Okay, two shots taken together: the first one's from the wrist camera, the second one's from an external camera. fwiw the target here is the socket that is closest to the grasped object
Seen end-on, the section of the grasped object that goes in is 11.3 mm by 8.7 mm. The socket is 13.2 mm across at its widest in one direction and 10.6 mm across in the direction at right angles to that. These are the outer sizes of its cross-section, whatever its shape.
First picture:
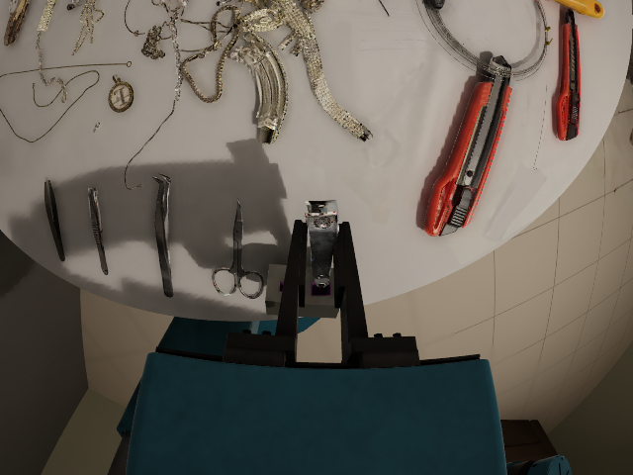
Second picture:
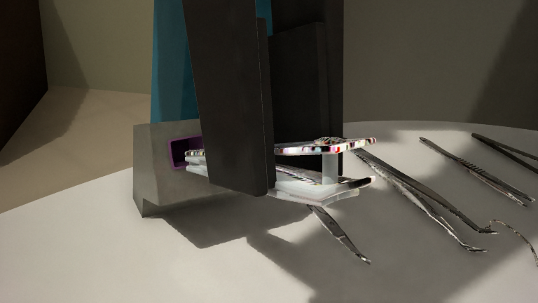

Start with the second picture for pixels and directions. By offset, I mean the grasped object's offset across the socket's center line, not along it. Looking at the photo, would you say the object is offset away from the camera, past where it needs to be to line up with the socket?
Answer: Yes

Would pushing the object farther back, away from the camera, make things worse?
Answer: Yes

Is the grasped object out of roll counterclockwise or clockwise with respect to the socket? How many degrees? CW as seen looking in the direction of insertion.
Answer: clockwise, 3°

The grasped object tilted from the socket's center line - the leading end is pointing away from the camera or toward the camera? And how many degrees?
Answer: toward, 6°

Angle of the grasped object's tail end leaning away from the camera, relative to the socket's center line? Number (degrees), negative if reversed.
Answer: 6

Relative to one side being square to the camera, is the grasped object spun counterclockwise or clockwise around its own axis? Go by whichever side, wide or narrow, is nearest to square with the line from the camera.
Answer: counterclockwise
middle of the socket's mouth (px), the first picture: (321, 289)
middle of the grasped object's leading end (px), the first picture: (321, 283)
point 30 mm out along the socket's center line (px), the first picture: (326, 265)
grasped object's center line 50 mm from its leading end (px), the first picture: (323, 237)
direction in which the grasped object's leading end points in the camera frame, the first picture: [0.00, 0.64, 0.77]
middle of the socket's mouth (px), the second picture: (188, 151)
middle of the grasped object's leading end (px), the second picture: (191, 158)
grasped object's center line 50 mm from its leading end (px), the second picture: (275, 167)
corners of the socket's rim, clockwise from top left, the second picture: (170, 139), (202, 135), (205, 162), (173, 167)
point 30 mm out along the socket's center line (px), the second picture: (222, 154)
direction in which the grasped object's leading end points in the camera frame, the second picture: [-0.62, -0.03, 0.78]
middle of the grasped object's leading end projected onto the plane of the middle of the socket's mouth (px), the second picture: (189, 158)
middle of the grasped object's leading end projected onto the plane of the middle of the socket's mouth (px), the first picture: (321, 285)
